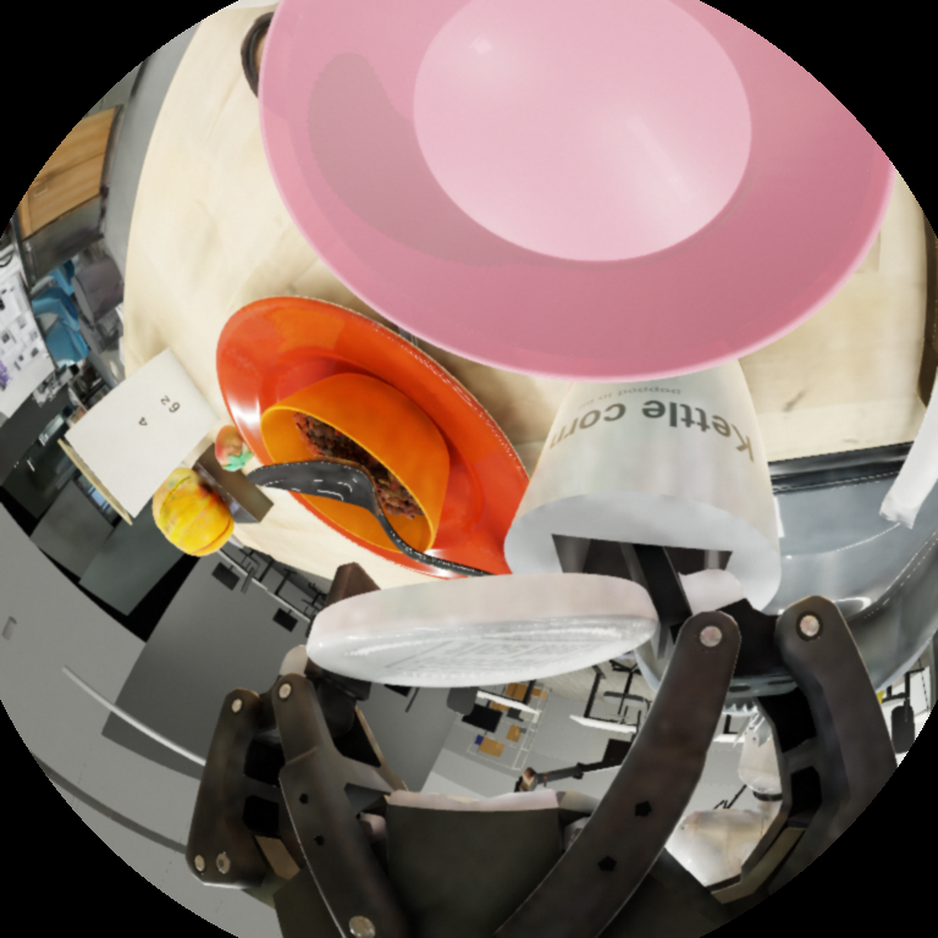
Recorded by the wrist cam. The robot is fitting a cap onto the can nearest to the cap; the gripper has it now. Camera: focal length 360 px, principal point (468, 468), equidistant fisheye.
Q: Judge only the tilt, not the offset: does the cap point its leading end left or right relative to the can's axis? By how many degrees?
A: 26.4° left
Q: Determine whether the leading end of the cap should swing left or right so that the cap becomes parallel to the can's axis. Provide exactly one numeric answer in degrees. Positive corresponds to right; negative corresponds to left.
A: 26.4
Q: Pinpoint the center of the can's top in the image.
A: (638, 587)
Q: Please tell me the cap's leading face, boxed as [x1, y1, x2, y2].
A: [313, 571, 649, 665]
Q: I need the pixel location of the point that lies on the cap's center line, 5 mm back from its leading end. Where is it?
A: (485, 659)
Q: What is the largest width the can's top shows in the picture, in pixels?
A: 279
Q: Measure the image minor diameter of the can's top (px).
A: 141
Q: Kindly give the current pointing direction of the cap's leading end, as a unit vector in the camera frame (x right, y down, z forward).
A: [-0.06, -0.76, 0.65]
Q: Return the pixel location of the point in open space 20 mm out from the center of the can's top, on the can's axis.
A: (621, 661)
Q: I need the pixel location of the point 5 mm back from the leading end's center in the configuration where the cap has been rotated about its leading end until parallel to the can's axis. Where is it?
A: (475, 657)
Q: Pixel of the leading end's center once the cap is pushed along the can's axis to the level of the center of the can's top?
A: (518, 553)
